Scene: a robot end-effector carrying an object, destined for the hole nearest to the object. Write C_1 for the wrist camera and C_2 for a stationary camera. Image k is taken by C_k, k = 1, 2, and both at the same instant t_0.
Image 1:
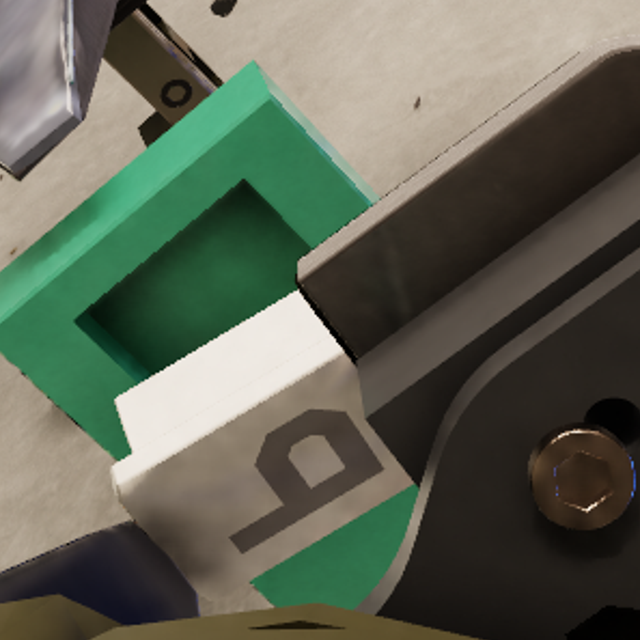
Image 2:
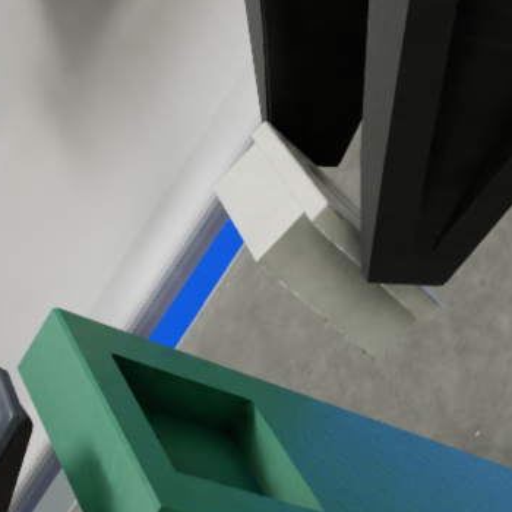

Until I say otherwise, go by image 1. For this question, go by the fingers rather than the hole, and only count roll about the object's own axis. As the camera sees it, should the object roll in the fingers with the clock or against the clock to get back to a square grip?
against the clock
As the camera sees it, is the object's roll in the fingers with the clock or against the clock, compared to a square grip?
with the clock
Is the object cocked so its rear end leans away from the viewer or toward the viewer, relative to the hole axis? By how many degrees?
12 degrees away
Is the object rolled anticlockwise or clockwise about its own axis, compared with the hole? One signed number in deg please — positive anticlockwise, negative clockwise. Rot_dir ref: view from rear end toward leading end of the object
-10
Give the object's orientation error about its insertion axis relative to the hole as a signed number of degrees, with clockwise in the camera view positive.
10°
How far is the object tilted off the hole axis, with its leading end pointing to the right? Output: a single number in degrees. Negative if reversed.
-4
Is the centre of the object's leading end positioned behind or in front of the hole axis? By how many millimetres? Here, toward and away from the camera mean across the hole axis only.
4 mm in front
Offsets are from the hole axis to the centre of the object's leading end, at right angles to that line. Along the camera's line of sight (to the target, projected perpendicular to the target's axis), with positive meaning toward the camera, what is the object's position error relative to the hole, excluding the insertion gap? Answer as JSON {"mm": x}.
{"mm": 4}
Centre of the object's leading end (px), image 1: (255, 403)
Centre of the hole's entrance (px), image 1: (226, 318)
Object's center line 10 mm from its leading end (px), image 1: (284, 469)
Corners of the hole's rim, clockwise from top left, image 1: (72, 321), (244, 177), (375, 315), (208, 451)
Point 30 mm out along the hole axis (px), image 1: (274, 461)
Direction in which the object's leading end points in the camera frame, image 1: [-0.27, -0.49, 0.82]
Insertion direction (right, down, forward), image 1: [-0.16, -0.35, 0.92]
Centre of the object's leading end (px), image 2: (292, 273)
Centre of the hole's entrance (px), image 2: (217, 432)
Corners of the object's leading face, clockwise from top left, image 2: (211, 187), (322, 282), (375, 362), (255, 262)
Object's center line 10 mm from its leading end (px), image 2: (347, 216)
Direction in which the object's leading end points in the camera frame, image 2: [-0.69, 0.69, 0.21]
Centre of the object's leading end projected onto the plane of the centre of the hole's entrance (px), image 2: (194, 420)
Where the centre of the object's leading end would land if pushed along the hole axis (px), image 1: (217, 293)
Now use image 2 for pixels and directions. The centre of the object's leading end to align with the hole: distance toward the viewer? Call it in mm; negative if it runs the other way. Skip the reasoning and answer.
-1
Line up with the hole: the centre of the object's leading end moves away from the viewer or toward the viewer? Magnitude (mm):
1 mm away
